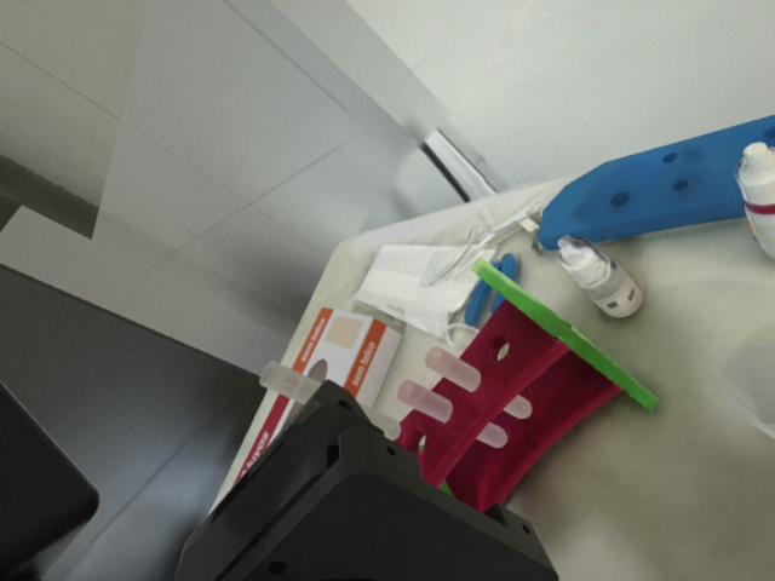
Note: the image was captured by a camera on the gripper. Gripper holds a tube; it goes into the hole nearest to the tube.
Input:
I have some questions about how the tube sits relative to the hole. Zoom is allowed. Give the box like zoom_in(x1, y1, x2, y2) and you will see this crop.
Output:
zoom_in(330, 380, 460, 510)
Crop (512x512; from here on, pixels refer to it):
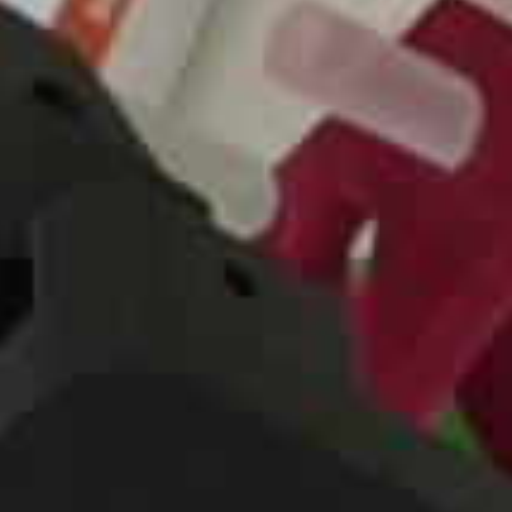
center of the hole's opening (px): (334, 240)
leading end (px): (265, 209)
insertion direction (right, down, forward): [0.72, 0.48, 0.50]
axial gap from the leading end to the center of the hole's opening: 10 mm
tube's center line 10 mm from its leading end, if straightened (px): (208, 184)
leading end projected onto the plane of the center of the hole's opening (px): (319, 233)
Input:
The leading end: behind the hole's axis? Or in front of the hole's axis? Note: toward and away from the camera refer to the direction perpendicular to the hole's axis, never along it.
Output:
behind
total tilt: 1°
